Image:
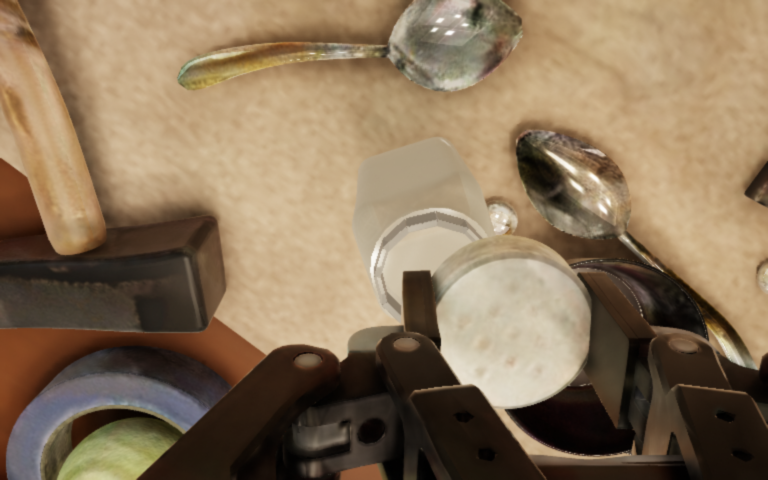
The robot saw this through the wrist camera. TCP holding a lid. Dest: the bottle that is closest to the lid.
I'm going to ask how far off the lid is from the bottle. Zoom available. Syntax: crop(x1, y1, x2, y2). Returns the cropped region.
crop(230, 40, 670, 480)
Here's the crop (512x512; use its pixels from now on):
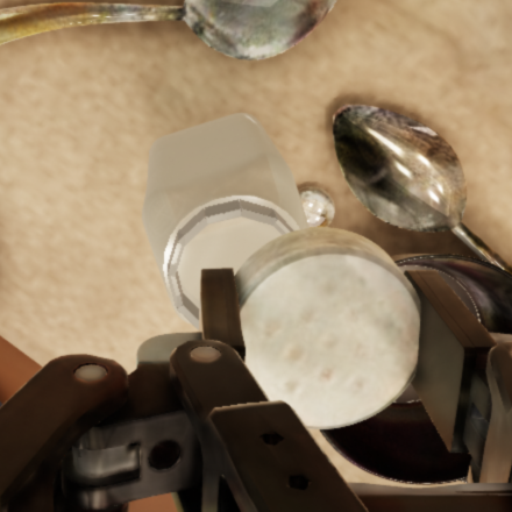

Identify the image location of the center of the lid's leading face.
x=314, y=312

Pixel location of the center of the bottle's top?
x=238, y=277

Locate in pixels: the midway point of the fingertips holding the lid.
x=312, y=311

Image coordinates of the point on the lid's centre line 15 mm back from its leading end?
x=326, y=342

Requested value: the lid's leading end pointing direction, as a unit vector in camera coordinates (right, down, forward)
[-0.01, -0.30, 0.95]

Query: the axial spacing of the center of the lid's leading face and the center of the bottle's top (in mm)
23 mm

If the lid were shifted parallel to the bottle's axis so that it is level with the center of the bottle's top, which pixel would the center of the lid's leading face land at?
x=299, y=275

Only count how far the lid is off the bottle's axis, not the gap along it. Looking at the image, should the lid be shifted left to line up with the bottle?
Yes

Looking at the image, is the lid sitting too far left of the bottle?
No

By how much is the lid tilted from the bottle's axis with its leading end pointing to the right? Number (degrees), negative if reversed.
-1
